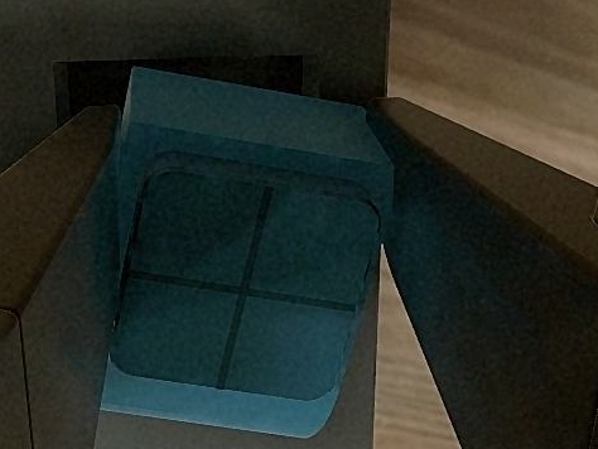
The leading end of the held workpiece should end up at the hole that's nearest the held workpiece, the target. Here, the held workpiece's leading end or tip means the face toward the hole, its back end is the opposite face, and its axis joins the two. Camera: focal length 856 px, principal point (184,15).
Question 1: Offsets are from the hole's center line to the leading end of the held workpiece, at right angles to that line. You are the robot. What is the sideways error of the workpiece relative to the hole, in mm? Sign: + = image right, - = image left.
+3.0 mm
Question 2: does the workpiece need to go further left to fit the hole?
yes
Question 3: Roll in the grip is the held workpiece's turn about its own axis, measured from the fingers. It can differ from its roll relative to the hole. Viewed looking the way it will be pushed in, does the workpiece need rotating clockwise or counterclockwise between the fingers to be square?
counterclockwise
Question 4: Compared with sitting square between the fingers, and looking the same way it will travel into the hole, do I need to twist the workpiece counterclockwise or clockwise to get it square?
counterclockwise
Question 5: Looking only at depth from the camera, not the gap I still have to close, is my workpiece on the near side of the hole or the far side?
It's on the far side.
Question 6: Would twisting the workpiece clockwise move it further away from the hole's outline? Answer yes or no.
Yes
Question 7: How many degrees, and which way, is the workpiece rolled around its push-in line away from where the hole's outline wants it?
13° clockwise.
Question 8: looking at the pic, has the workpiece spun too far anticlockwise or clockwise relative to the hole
clockwise
